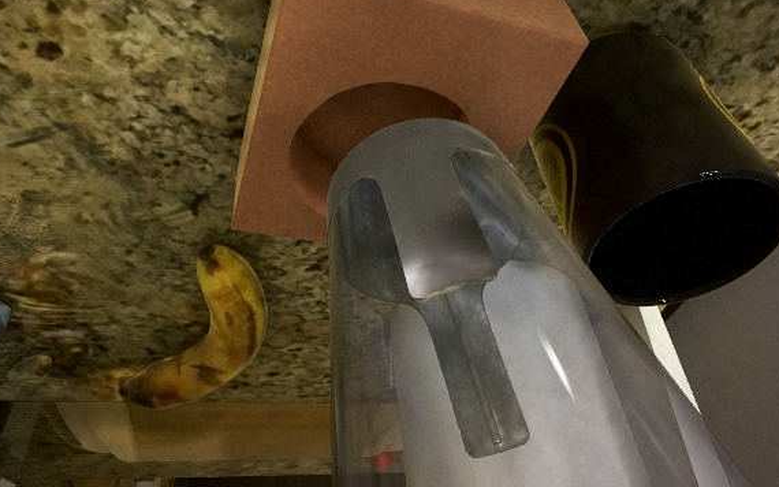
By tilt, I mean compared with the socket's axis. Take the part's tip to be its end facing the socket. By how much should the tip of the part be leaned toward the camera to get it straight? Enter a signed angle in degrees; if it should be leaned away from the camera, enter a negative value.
6°
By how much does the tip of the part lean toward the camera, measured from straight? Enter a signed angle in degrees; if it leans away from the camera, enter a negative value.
-6°
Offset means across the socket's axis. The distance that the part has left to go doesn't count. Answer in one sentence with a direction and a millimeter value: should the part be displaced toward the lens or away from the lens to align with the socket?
It should be displaced 7.0 mm away from the lens.
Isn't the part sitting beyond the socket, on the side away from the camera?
No
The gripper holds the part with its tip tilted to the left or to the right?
The tip is tilted to the left.
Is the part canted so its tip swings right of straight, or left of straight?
Left
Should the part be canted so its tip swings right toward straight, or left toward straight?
Right
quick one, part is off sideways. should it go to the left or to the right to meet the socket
to the left
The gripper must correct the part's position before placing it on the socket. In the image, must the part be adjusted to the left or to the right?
To the left
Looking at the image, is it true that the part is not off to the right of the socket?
No
